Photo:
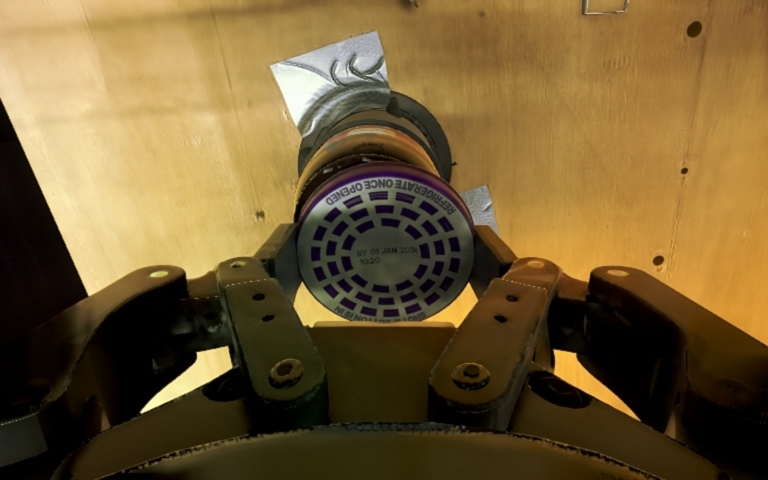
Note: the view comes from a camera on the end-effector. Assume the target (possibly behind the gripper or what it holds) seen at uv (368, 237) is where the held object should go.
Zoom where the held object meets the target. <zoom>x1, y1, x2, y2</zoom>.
<zoom>200, 0, 580, 380</zoom>
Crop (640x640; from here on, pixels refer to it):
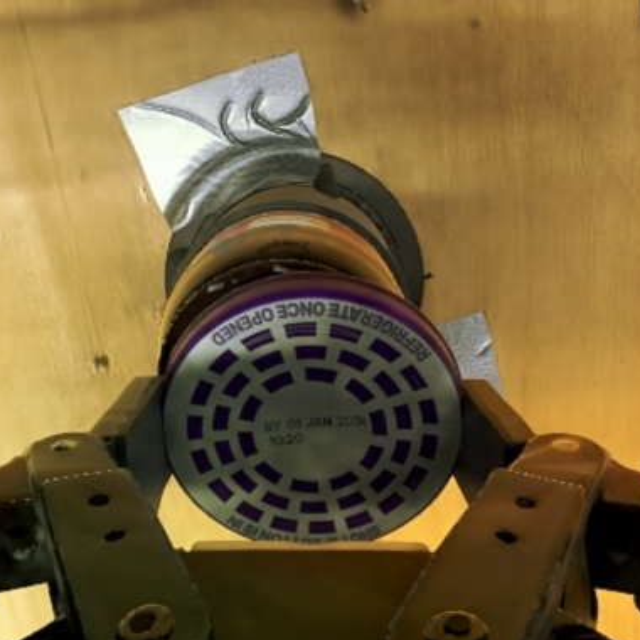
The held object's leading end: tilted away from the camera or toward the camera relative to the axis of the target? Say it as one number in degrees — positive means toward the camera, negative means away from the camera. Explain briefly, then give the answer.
Leading end at (312, 414)
10 mm back along its center line: (312, 439)
If it were straight, that would be at (313, 432)
The difference has a component of 7.1 px away from the camera
At about 4.39 px/mm, that's 7.1 / 4.39 = 1.6 mm
Its tail end leans asin(1.6 / 10) = 9° that way, so its leading end points toward the camera
So: 9
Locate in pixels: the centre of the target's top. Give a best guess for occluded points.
(284, 400)
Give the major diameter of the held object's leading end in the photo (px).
301 px
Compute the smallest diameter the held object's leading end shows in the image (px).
257 px
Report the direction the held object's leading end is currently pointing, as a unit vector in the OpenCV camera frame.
[0.01, -0.51, 0.86]
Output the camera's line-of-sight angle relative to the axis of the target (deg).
21 degrees
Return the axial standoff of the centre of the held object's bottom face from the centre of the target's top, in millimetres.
7.0 mm
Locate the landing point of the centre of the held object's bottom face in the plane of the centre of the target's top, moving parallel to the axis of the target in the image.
(312, 402)
